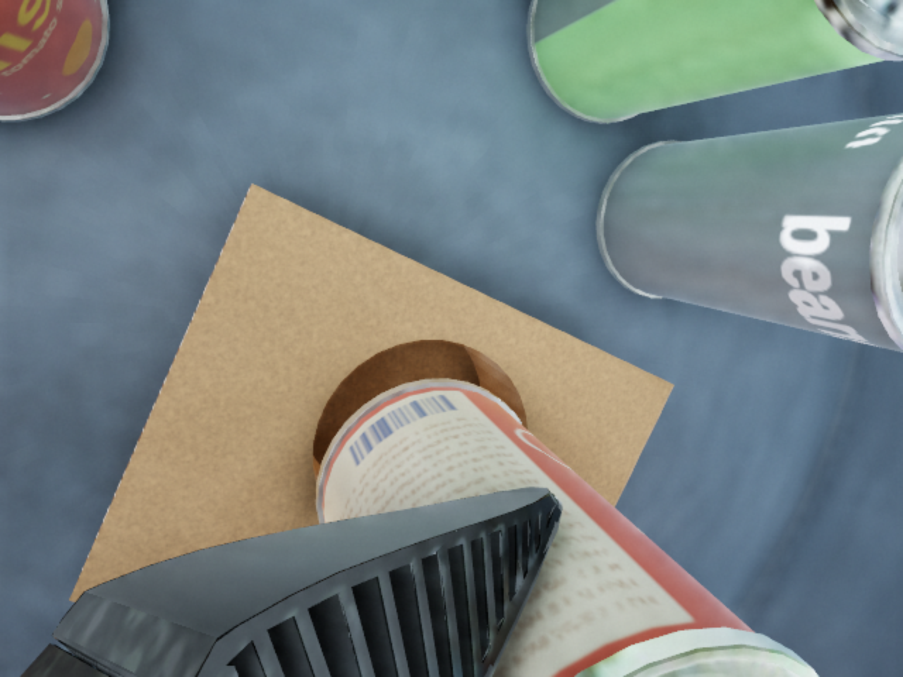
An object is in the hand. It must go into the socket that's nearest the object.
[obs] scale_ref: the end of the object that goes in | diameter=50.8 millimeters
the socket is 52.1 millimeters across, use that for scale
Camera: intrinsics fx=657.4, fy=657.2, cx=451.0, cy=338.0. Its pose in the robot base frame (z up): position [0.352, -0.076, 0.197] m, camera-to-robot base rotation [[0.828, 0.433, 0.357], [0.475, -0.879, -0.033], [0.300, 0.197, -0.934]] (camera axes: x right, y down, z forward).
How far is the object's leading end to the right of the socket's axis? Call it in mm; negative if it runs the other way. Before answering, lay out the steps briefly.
Leading end at [428, 483], socket at [425, 448]
Gap along the axis ≈ 5.8 mm
Pushed straight in, it lands at [421, 473]
Its miss has a component of 4.2 px to the left
Scale that way ≈ 4.12 px/mm
Offset = 4.2 / 4.12 = 1.0 mm
Final answer: -1.0
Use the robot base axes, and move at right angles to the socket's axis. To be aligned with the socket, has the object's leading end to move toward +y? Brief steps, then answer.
Move to the right ≈ 1.0 mm, along [0.87, 0.50, 0.00]
Move toward the bottom of the picture ≈ -6.3 mm, along [0.50, -0.87, 0.00]
y: 1.0 × 0.5 + -6.3 × -0.87 = 6.0 mm
Final answer: yes
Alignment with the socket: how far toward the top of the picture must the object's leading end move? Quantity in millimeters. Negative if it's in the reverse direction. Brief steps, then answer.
Leading end at [428, 483], socket at [425, 448]
Gap along the axis ≈ 5.8 mm
Pushed straight in, it lands at [421, 473]
Its miss has a component of 25.1 px toward the bottom of the picture
Scale that way ≈ 3.98 px/mm
Offset = 25.1 / 3.98 = 6.3 mm
Final answer: +6.3
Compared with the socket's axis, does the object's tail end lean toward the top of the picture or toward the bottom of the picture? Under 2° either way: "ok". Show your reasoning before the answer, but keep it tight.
Leading end at [428, 483]
50 mm back along its center line: [517, 625]
If it were straight, that would be at [512, 611]
The difference has a component of 15.5 px toward the bottom of the picture
At about 5.62 px/mm, that's 15.5 / 5.62 = 2.8 mm
Its tail end leans asin(2.8 / 50) = 3° that way, so its leading end points toward the top of the picture
Final answer: down
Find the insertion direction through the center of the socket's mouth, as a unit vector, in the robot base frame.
[0.00, 0.00, -1.00]
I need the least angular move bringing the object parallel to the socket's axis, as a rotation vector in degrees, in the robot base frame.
[-2, -3, 0]
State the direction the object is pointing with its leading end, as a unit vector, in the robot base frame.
[-0.04, 0.04, -1.00]
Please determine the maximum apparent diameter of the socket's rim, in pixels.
223 px
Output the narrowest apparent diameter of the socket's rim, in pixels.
200 px
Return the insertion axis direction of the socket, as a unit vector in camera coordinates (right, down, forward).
[-0.30, -0.20, 0.93]
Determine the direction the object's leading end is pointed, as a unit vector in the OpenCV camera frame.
[-0.32, -0.25, 0.92]
